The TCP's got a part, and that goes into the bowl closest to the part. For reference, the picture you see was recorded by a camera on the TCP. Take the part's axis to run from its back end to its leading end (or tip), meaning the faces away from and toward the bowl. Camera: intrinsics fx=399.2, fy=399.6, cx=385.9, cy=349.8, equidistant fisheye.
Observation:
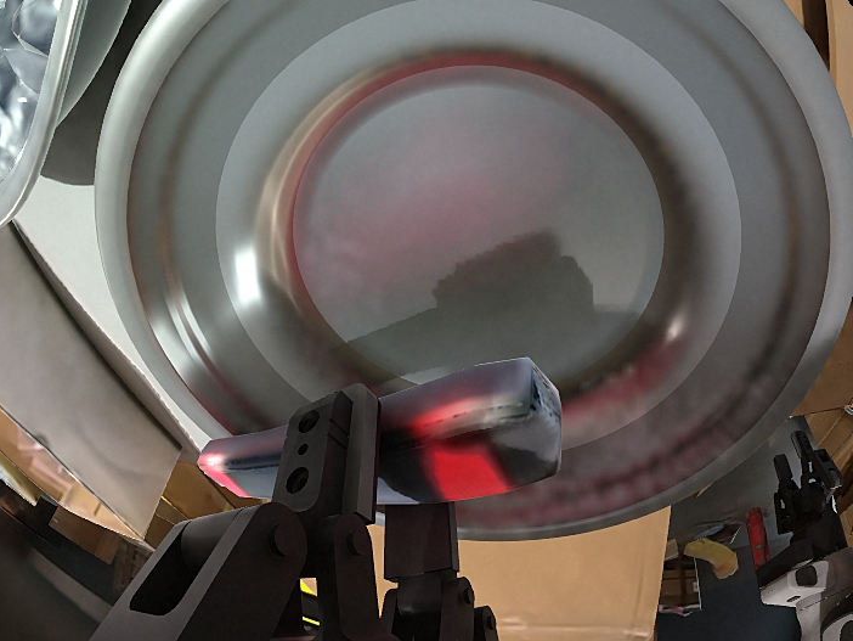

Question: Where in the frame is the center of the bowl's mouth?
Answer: [473, 388]
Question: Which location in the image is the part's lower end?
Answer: [355, 439]
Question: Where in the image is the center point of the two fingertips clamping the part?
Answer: [383, 456]
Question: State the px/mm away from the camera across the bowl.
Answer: 2.3
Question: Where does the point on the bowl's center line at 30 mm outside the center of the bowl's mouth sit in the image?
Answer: [465, 479]
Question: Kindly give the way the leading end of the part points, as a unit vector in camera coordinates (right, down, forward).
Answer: [0.22, -0.68, 0.70]
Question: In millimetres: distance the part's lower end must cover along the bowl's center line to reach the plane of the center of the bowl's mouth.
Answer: 7.5 mm
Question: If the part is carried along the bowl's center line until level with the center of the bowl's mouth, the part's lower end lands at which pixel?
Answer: [361, 421]
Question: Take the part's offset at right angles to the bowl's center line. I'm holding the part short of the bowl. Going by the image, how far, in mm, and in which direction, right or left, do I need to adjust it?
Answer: 32.7 mm, right
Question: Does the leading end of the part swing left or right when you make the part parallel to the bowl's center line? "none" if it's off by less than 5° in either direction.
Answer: none
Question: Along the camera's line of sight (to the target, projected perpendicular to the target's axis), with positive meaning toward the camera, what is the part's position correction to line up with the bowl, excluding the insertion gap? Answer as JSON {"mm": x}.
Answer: {"mm": 27.9}
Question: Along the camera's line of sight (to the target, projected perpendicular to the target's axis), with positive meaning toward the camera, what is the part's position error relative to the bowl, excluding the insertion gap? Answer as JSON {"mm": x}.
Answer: {"mm": -27.9}
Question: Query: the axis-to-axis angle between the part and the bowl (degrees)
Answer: 1
